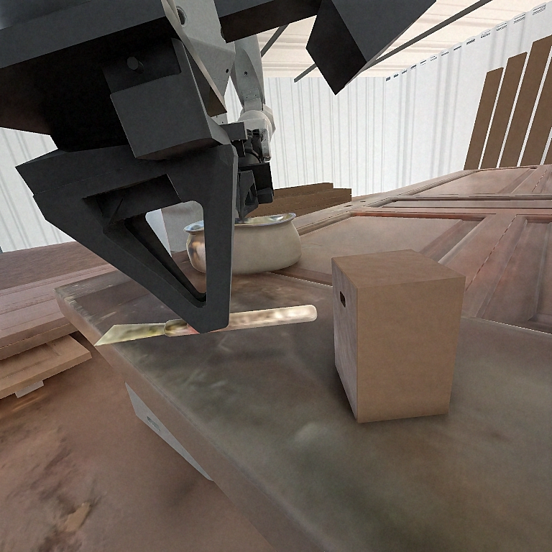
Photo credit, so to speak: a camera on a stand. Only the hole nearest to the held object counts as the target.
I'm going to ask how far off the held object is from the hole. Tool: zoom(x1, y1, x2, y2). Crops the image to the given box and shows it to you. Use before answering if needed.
zoom(250, 250, 380, 380)
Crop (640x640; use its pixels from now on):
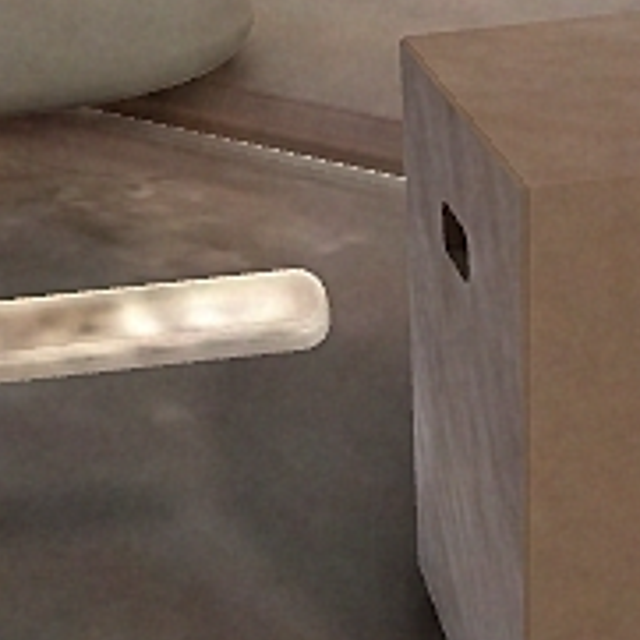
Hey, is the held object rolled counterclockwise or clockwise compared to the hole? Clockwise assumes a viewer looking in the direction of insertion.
clockwise
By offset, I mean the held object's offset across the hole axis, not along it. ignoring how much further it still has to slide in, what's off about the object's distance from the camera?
it's too far
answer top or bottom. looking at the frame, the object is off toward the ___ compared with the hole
bottom
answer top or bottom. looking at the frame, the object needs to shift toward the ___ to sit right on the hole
top
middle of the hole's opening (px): x=455, y=241
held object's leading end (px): x=327, y=305
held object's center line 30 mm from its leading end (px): x=30, y=338
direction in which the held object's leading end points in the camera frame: [0.99, -0.11, 0.00]
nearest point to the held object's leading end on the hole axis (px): x=324, y=255
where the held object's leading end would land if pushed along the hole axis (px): x=456, y=291
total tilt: 0.1°
